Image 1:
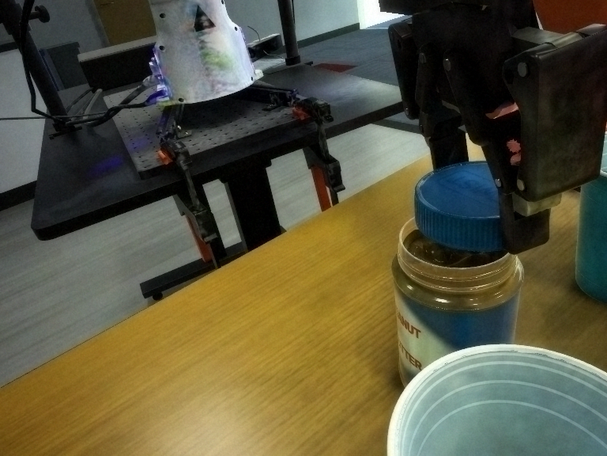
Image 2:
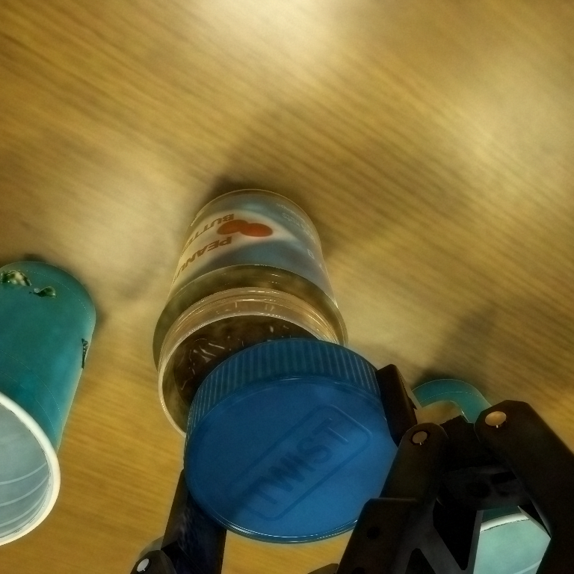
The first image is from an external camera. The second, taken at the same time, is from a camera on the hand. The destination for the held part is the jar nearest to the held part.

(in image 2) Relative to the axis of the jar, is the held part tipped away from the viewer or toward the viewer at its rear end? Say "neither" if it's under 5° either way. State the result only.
neither
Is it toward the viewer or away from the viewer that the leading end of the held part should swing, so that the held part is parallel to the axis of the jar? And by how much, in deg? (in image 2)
Toward, 1.0°
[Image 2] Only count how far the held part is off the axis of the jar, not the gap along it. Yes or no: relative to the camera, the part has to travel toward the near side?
Yes
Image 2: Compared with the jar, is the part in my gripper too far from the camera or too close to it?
It's too far from the camera.
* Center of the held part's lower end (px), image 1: (478, 216)
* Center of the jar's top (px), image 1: (455, 234)
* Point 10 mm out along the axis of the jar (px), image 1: (455, 220)
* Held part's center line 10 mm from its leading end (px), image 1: (479, 201)
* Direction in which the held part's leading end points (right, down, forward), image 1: [0.18, 0.84, 0.51]
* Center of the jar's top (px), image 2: (251, 391)
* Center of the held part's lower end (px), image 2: (293, 426)
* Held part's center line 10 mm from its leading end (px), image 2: (295, 446)
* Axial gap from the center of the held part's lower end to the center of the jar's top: 4.8 mm
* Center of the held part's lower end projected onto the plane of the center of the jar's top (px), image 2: (292, 416)
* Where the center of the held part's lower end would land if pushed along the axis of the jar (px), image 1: (478, 222)
